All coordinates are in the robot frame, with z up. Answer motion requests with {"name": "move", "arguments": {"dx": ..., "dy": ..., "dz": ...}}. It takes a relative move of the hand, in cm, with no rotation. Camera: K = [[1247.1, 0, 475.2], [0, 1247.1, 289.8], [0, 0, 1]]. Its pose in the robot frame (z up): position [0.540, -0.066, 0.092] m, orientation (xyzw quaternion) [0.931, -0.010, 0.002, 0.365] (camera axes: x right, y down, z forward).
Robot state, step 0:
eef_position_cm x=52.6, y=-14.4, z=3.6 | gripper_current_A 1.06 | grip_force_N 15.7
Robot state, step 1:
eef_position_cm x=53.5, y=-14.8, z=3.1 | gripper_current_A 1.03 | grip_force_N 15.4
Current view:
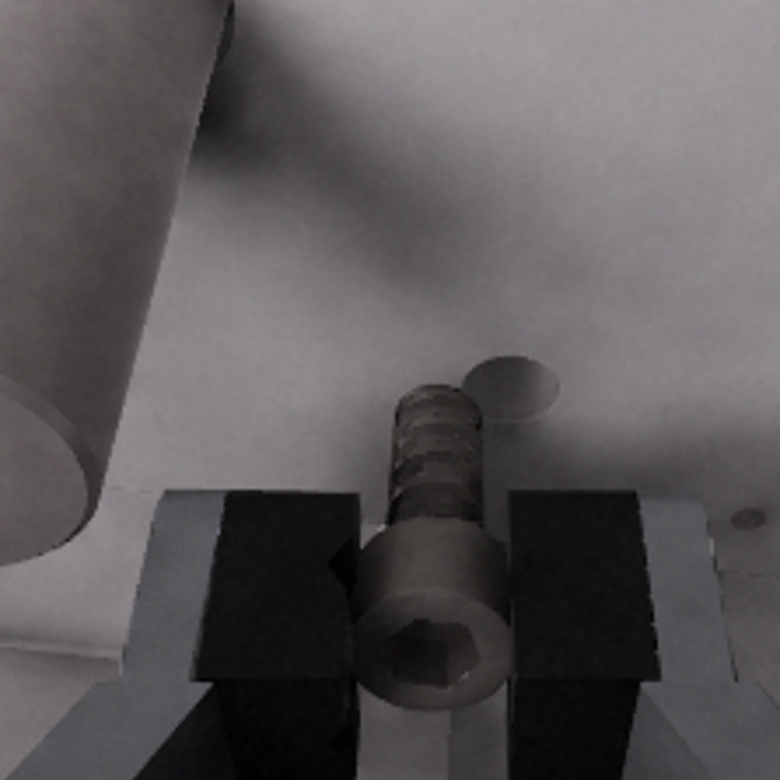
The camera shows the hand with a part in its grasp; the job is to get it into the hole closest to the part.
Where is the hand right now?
x=53.5, y=-14.8, z=3.1

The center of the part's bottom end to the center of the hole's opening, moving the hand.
{"name": "move", "arguments": {"dx": 0.7, "dy": 0.2, "dz": -0.2}}

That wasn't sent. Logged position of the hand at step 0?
x=52.6, y=-14.4, z=3.6
